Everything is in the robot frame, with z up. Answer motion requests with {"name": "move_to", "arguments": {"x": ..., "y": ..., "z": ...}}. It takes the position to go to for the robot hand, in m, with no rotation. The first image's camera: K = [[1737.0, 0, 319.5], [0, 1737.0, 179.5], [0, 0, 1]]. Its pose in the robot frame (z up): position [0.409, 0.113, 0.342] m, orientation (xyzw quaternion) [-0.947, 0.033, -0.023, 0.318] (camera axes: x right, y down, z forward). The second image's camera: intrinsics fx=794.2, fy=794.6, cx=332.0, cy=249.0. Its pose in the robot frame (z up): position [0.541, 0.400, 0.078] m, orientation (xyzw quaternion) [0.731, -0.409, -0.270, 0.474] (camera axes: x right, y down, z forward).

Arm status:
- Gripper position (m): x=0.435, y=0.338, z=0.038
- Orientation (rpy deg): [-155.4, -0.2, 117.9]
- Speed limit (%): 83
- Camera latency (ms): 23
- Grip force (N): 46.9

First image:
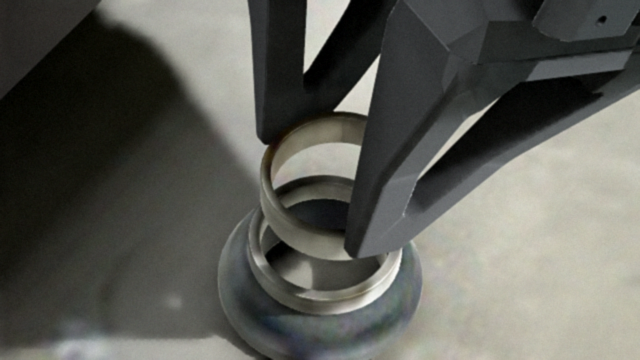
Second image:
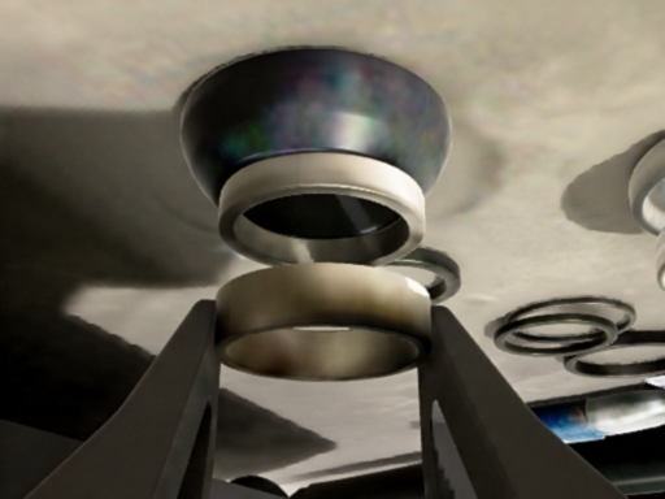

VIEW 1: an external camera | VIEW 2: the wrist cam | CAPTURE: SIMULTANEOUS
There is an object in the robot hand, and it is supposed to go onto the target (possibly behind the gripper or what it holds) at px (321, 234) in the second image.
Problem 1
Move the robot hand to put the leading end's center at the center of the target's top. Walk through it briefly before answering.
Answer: Now at x=0.435, y=0.338, z=0.038
Move by x=-0.003, y=-0.001, z=-0.013
x: 0.435 - 0.003 = 0.432
y: 0.338 - 0.001 = 0.337
z: 0.038 - 0.013 = 0.025
Answer: {"name": "move_to", "arguments": {"x": 0.432, "y": 0.337, "z": 0.025}}
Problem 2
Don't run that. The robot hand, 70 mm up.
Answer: {"name": "move_to", "arguments": {"x": 0.435, "y": 0.338, "z": 0.108}}
